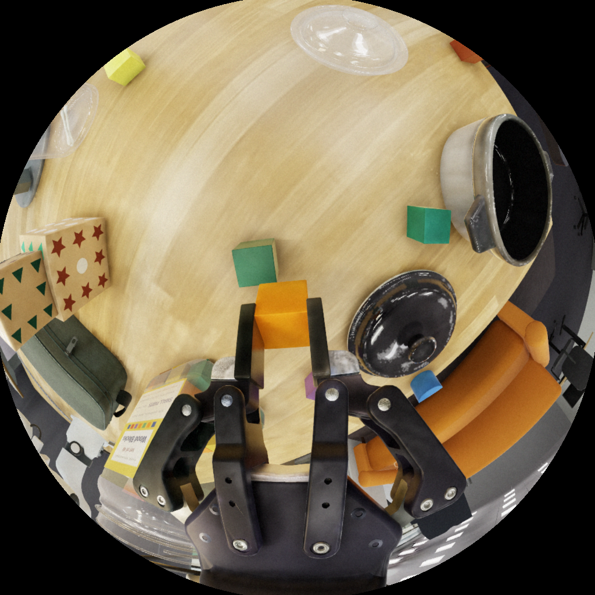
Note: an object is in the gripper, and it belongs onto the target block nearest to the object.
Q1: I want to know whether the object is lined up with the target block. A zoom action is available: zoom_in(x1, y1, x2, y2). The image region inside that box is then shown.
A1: zoom_in(190, 200, 340, 350)
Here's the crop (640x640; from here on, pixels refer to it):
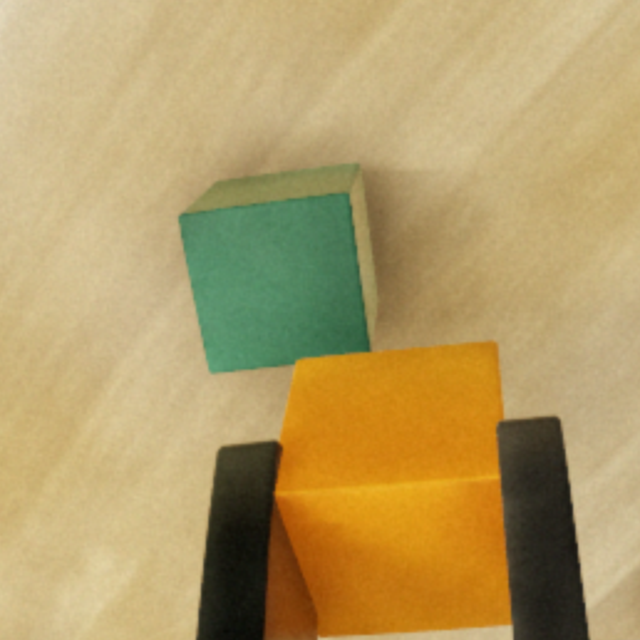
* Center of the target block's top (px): (274,287)
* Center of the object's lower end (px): (408,425)
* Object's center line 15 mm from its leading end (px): (405,503)
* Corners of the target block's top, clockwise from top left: (175,215), (349,191), (372,358), (208,376)
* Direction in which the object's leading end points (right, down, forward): [-0.01, -0.64, 0.77]
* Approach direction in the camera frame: [-0.04, -0.44, 0.89]
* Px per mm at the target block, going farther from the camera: 6.4
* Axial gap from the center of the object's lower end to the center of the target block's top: 15 mm
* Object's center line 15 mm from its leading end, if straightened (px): (407,481)
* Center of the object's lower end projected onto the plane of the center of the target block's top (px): (409,380)
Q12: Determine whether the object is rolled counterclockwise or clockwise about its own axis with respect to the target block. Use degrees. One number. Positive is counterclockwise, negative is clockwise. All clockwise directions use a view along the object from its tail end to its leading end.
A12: 1
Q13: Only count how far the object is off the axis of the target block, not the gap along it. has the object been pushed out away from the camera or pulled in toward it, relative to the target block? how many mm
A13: pushed out away from the camera, 10 mm
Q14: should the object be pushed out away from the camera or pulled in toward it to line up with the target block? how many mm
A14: pulled in toward the camera, 10 mm
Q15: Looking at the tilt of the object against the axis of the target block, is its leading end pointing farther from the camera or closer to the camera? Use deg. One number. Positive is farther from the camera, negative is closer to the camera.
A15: -13
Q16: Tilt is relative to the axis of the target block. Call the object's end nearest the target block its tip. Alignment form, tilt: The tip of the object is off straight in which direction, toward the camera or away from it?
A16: The tip is off straight by 13° toward the camera.
